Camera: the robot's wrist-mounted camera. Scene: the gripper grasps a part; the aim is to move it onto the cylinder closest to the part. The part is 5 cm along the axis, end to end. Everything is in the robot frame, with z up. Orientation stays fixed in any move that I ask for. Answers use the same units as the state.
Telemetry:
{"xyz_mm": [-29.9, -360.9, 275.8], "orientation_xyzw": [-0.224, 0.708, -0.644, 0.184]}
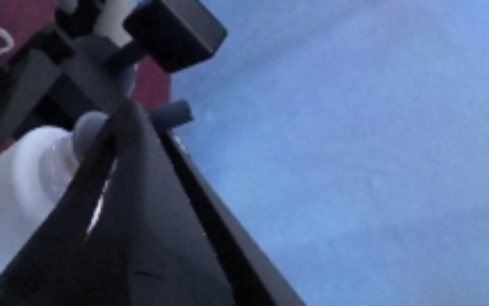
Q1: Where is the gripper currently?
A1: [-29.9, -360.9, 275.8]
